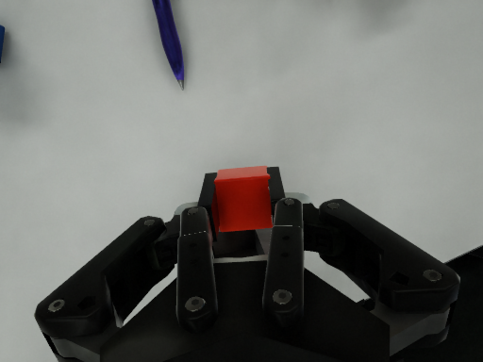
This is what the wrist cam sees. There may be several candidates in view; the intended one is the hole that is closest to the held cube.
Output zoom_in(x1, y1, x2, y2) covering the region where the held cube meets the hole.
zoom_in(120, 110, 340, 330)
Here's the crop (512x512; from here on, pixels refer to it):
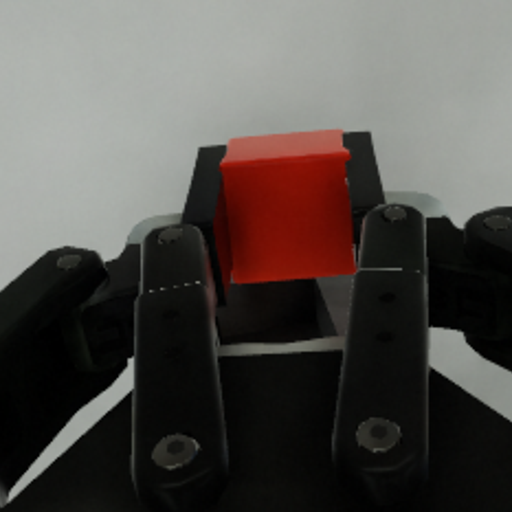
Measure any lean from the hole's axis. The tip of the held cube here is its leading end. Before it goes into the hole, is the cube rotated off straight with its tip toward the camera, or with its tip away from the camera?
It's rotated with its tip toward the camera.
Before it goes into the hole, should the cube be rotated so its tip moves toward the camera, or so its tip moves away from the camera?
It should be rotated so its tip moves away from the camera.
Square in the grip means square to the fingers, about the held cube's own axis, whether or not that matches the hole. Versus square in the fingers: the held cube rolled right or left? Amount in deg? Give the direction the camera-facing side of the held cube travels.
Right, 1°
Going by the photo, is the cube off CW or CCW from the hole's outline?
It's off 10° CW.
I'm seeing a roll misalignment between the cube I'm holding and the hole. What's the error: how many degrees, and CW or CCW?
10° CW
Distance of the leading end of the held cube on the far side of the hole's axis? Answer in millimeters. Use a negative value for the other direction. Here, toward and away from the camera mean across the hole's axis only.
-8
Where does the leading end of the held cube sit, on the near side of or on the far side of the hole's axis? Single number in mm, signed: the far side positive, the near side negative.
-8
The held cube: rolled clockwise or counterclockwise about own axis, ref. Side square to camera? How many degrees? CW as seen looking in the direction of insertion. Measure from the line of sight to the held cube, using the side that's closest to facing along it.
Clockwise, 2°
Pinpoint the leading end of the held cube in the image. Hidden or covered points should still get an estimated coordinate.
(296, 259)
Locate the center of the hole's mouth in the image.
(258, 313)
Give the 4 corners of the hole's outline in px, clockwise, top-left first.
(187, 290), (312, 269), (340, 339), (195, 365)
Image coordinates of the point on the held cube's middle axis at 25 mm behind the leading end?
(286, 161)
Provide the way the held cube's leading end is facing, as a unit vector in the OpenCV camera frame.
[0.10, 0.97, 0.22]
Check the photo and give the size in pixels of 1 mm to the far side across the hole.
2.1
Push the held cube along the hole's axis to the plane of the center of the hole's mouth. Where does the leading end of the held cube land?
(303, 324)
